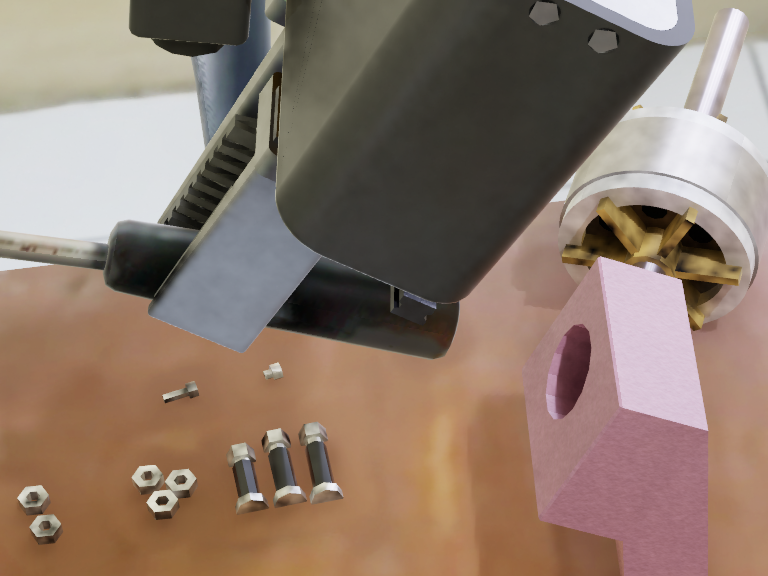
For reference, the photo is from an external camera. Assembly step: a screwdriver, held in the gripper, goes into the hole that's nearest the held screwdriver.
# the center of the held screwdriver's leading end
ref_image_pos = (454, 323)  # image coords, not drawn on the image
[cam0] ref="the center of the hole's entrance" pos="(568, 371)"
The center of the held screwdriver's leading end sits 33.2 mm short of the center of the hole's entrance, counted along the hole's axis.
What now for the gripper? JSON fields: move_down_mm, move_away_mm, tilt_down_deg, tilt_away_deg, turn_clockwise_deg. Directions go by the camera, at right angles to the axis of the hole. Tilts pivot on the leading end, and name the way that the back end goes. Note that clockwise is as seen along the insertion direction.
{"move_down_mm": 3.7, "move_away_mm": 8.2, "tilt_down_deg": -5, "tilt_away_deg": -9, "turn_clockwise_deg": 0}
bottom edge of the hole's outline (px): (555, 419)
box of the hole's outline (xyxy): [545, 324, 591, 419]
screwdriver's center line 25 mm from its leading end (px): (345, 303)
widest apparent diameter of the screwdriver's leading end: 72 px
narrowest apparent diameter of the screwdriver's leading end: 14 px
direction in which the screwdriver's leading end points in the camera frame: [0.97, 0.18, 0.17]
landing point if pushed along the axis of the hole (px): (585, 359)
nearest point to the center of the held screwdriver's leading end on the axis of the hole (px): (437, 335)
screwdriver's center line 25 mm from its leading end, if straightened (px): (351, 295)
